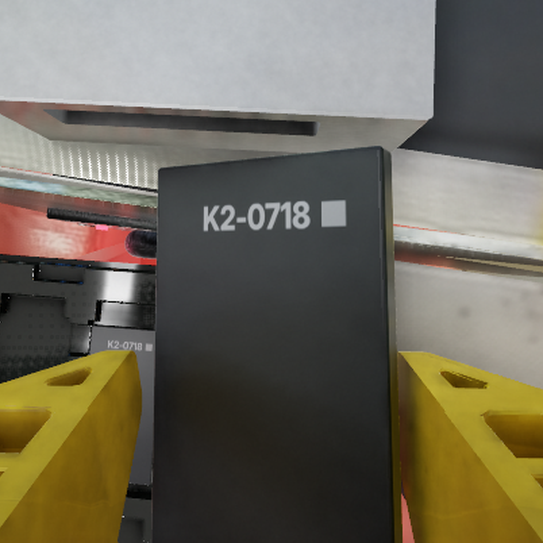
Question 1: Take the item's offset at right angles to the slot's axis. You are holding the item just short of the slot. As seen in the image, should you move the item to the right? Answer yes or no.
No

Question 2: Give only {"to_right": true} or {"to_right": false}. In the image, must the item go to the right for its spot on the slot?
{"to_right": false}

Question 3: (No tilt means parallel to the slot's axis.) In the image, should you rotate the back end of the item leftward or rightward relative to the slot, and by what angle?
Leftward, 3°

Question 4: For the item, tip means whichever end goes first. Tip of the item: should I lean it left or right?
Right.
